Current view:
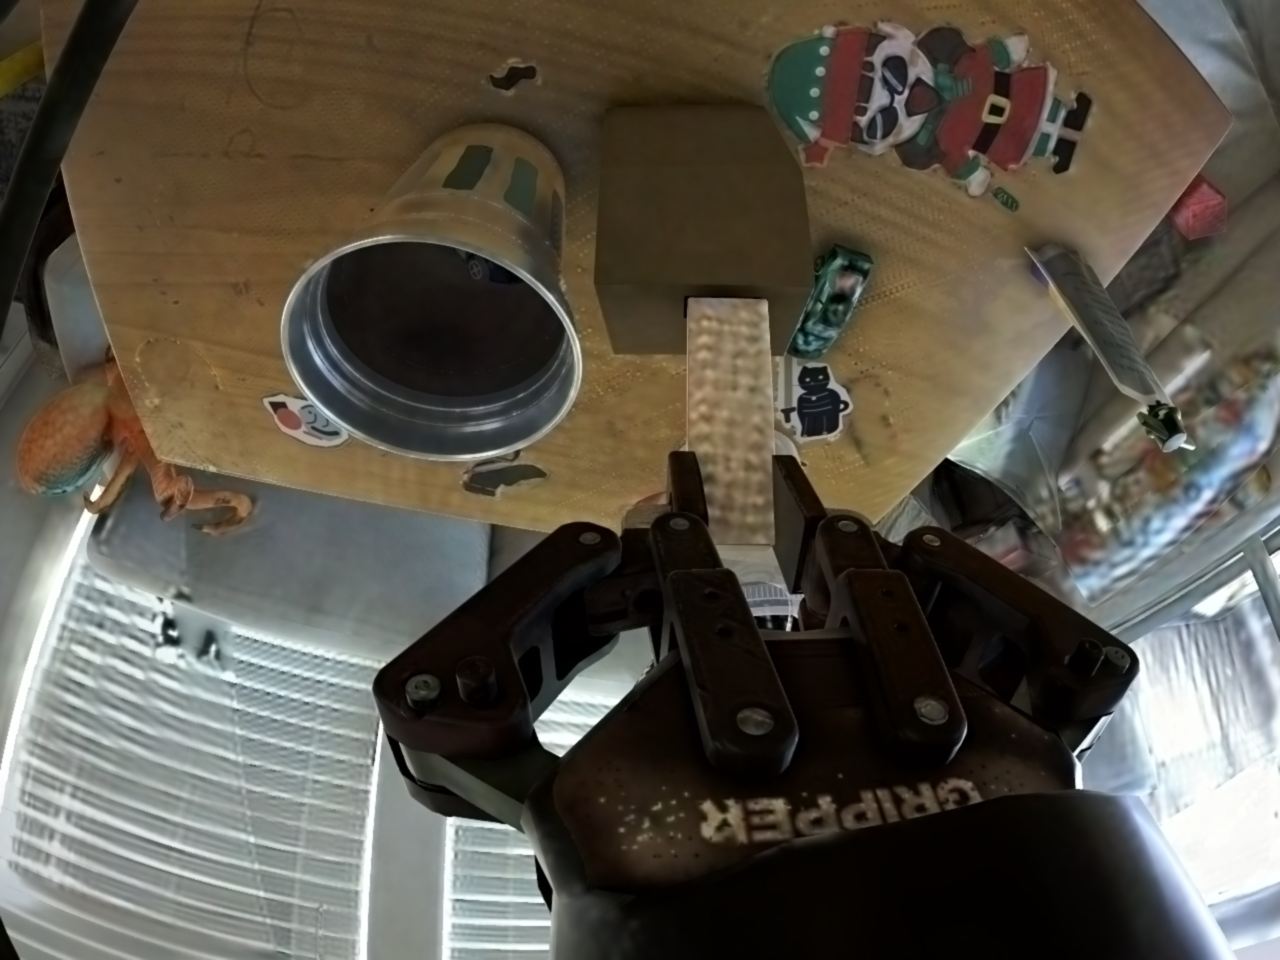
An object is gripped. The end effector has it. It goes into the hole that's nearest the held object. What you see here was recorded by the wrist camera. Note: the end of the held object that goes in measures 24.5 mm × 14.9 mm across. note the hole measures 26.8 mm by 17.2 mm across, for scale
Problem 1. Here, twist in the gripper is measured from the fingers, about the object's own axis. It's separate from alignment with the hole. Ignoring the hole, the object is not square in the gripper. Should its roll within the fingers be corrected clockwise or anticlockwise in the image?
Clockwise

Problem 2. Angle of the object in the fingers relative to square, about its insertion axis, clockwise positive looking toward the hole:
-5°

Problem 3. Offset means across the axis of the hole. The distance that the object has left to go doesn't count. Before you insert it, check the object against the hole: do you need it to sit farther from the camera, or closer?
Farther

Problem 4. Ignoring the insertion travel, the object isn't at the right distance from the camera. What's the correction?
Move it farther from the camera.

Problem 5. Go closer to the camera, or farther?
Farther.

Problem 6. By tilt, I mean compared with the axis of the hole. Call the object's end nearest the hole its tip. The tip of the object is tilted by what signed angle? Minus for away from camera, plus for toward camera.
-4°

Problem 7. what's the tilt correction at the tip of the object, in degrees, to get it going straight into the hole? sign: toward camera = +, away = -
+4°

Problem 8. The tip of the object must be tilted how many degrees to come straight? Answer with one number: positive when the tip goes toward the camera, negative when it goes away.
+4°
